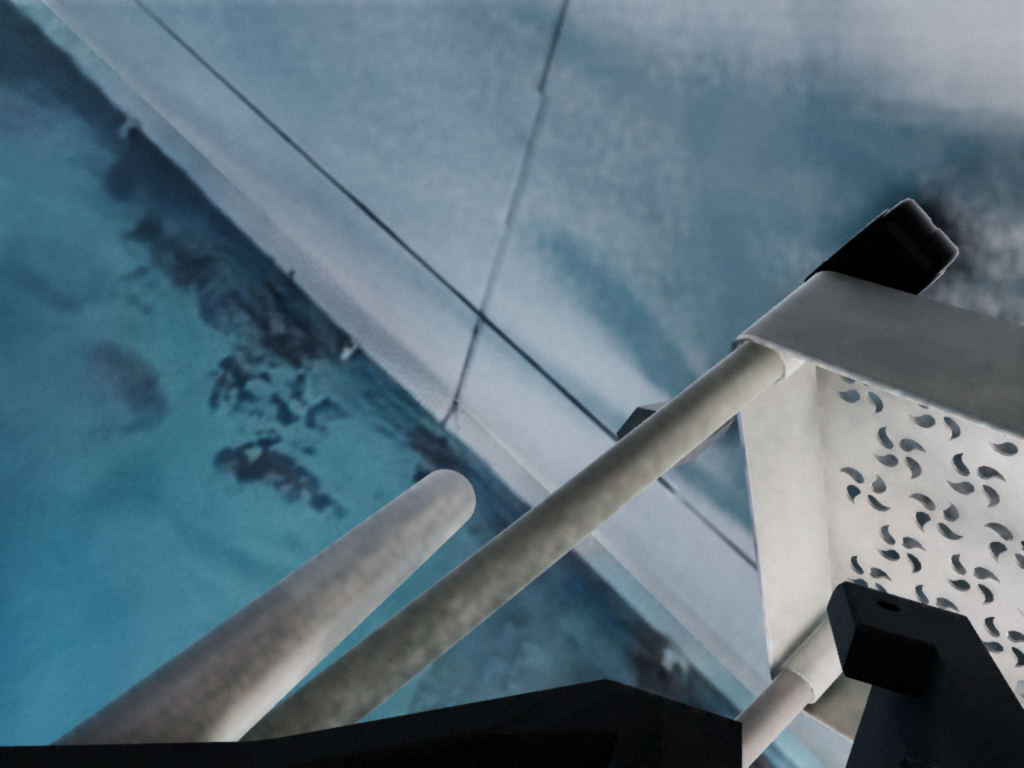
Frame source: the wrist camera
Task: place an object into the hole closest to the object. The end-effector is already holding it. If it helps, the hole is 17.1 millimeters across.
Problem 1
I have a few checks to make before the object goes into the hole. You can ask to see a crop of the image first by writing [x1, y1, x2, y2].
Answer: [130, 140, 710, 720]
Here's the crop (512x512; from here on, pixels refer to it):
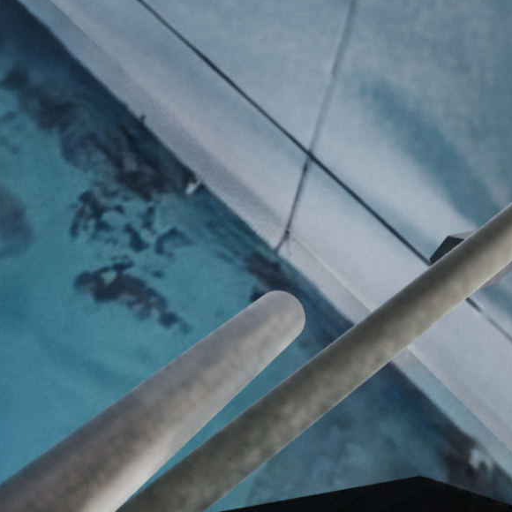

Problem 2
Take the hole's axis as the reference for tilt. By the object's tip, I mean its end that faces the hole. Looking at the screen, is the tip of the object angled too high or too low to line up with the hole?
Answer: Too high

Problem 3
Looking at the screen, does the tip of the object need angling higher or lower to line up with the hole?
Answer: Lower

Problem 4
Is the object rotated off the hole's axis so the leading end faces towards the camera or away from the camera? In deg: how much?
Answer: 10° away
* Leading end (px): (279, 316)
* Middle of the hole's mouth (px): (457, 264)
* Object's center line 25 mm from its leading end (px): (253, 337)
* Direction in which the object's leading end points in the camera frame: [0.22, -0.13, 0.97]
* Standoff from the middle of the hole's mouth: 168.5 mm
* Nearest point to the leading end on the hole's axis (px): (280, 317)
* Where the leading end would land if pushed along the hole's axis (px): (457, 264)
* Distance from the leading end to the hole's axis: 0.3 mm
